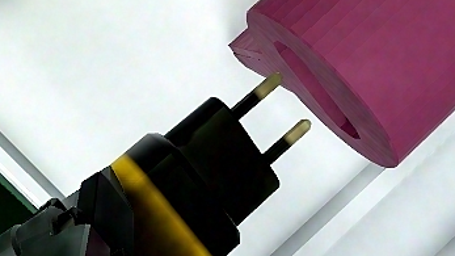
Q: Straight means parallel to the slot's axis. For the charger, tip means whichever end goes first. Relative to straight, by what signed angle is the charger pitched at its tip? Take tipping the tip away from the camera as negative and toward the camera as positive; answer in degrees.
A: -7°

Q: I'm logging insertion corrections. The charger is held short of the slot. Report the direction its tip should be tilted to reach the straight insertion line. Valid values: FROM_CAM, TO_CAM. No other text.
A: TO_CAM

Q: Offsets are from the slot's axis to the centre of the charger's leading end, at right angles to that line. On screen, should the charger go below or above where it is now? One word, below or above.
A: below
